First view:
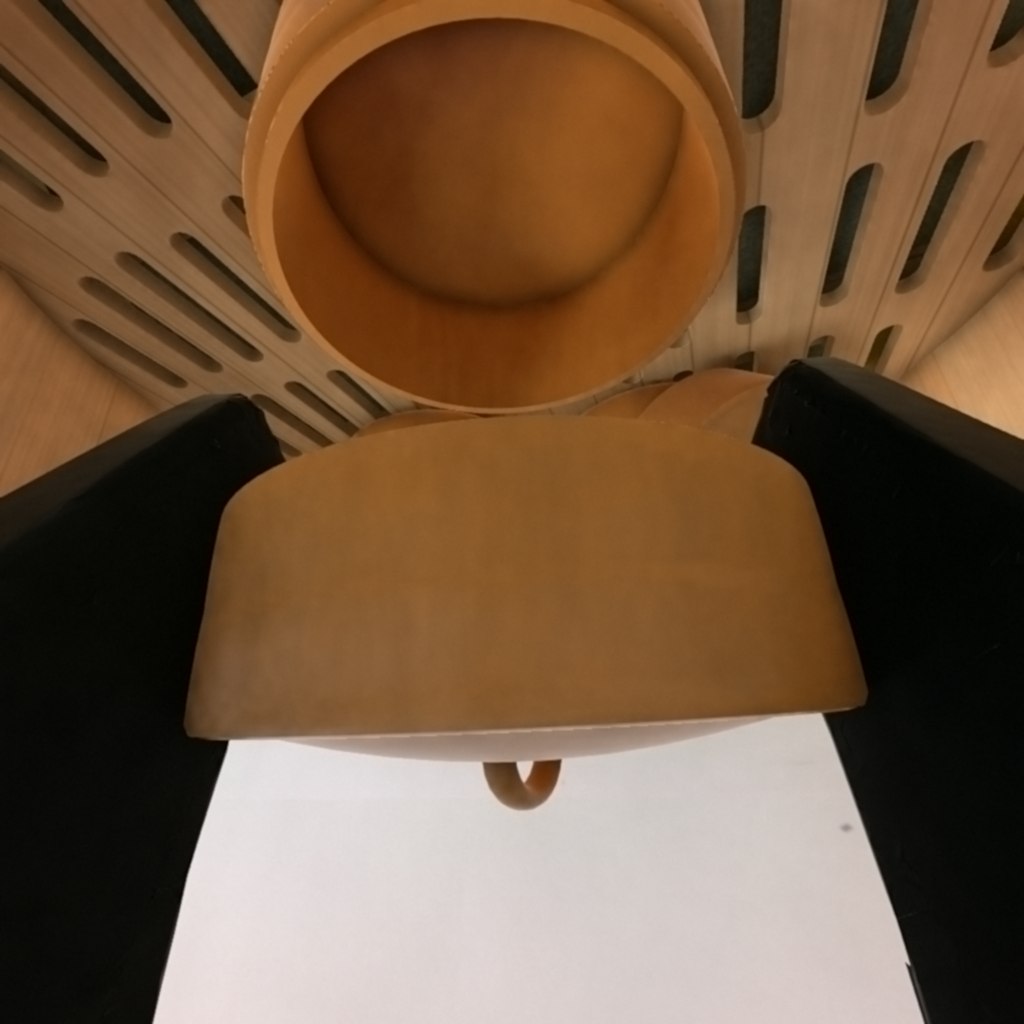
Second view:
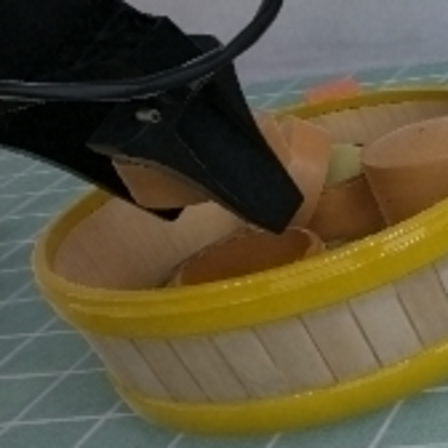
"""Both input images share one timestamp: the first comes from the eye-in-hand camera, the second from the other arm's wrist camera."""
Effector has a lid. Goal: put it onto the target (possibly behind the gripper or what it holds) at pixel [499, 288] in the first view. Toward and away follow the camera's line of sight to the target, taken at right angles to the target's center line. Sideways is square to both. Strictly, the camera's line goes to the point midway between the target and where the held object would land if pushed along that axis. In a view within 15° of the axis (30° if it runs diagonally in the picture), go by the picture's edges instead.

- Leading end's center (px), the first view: (517, 555)
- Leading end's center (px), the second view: (216, 176)
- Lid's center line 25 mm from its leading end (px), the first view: (528, 794)
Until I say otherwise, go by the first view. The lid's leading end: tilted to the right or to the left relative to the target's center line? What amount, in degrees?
0°
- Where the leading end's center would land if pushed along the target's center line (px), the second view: (259, 250)
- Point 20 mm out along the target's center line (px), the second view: (222, 217)
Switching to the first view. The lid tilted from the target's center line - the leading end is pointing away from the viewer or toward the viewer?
Toward
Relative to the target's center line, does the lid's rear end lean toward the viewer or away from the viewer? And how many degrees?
Away, 2°
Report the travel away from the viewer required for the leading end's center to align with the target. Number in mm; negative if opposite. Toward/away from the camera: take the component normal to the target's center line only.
-7.4
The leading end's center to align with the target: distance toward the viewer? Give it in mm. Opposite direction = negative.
7.4
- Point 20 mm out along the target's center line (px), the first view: (503, 415)
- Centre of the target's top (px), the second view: (246, 258)
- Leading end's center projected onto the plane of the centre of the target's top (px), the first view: (507, 328)
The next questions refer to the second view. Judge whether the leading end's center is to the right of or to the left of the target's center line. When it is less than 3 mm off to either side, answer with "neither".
Right
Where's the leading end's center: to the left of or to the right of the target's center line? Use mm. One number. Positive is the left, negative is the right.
-6.1
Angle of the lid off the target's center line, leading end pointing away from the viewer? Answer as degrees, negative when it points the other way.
-1
